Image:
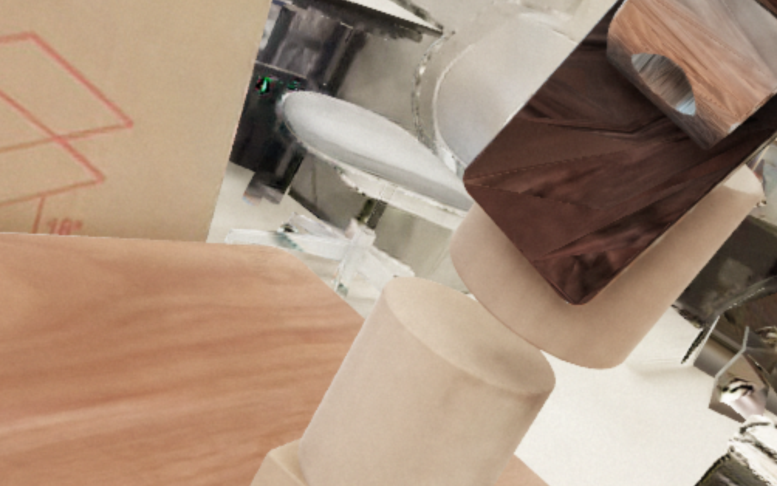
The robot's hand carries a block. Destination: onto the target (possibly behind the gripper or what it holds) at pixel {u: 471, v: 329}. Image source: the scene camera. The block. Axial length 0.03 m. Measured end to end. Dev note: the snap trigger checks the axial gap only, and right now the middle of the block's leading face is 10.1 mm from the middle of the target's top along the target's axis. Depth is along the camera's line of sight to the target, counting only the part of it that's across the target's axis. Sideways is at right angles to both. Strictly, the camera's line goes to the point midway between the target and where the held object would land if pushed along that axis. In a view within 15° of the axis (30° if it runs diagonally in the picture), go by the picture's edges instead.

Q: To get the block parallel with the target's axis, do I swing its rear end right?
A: no
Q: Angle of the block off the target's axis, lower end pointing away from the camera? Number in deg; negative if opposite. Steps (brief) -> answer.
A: If it were straight, the block would be seen about 75° from end-on
It's seen about 66° from end-on
Its rear end leans 75 - 66 = 9° towards the camera, so its lower end points away from the camera
=> 9
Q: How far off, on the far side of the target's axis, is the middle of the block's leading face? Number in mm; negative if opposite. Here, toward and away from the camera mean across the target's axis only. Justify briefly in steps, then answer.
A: Lower end at (536, 295), target at (471, 329)
Gap along the axis ≈ 10.1 mm
Pushed straight on, it lands at (501, 353)
Its miss has a component of 4.2 px towards the camera
Scale that way ≈ 2.26 px/mm
Offset = 4.2 / 2.26 = 1.9 mm
=> -1.9
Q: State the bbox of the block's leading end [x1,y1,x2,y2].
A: [448, 229, 625, 371]
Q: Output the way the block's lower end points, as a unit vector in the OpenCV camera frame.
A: [-0.46, 0.79, 0.41]
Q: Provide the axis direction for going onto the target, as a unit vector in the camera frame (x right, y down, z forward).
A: [-0.45, 0.86, 0.25]
